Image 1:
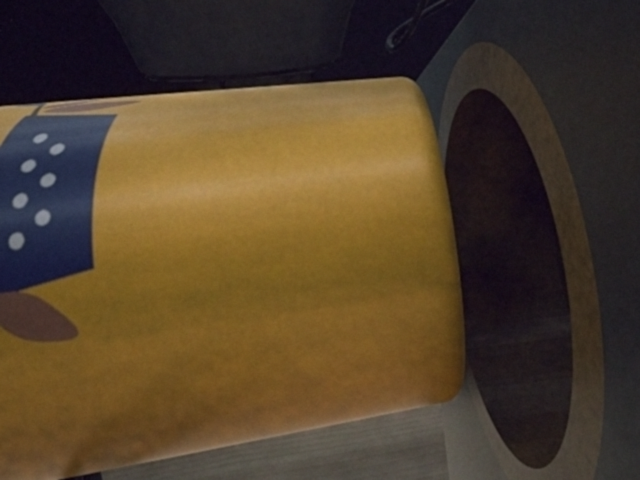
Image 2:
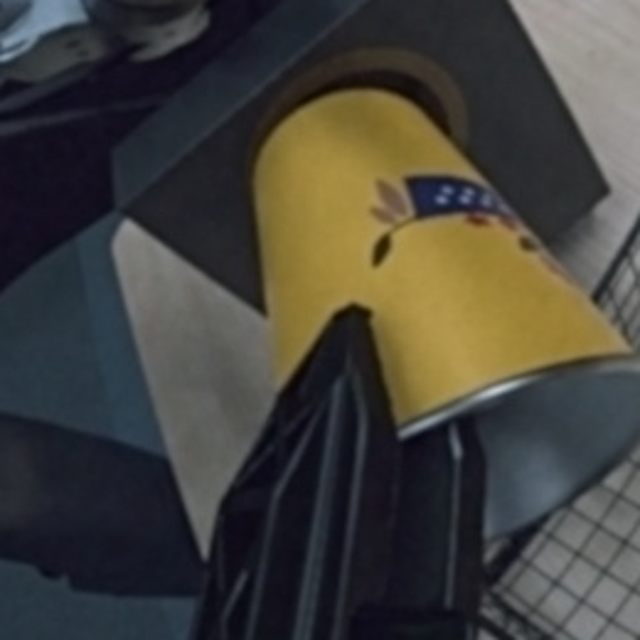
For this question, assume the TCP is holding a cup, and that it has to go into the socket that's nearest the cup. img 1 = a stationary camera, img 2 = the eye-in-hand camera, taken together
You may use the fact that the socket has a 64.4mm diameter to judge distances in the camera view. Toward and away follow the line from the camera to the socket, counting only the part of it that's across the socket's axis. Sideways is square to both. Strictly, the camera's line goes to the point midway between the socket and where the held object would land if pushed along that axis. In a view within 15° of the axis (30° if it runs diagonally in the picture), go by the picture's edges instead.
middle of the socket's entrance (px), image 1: (487, 273)
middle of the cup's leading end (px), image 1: (435, 236)
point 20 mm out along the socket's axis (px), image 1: (376, 287)
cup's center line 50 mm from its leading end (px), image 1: (183, 270)
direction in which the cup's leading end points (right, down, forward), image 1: [0.98, -0.14, -0.12]
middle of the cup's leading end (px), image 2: (346, 167)
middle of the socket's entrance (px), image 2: (362, 158)
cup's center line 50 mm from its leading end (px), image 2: (397, 281)
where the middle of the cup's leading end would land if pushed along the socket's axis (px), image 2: (338, 155)
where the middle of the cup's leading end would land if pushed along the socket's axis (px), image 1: (475, 231)
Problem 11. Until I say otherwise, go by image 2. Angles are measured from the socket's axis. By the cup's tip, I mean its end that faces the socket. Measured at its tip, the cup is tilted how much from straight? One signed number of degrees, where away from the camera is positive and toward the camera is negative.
-2°
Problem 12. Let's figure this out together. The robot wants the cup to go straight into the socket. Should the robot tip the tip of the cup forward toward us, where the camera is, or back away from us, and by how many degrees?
Back away from us, 2 degrees.
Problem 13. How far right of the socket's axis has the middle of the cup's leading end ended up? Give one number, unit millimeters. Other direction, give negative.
-6
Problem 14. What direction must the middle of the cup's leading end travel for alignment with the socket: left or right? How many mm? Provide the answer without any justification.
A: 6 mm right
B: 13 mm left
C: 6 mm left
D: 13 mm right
A
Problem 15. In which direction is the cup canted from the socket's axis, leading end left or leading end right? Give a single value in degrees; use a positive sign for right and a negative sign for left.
5
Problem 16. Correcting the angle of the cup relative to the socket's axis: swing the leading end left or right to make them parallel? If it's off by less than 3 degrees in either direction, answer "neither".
left
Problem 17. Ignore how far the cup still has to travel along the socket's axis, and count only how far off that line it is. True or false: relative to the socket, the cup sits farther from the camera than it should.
False
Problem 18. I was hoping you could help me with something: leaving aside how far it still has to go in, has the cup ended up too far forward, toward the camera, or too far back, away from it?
forward
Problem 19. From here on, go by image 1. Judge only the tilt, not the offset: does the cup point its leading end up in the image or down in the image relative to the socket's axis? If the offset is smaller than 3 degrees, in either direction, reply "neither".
neither
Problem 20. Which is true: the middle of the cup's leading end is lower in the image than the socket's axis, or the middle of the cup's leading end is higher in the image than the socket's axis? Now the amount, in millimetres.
higher, 8 mm
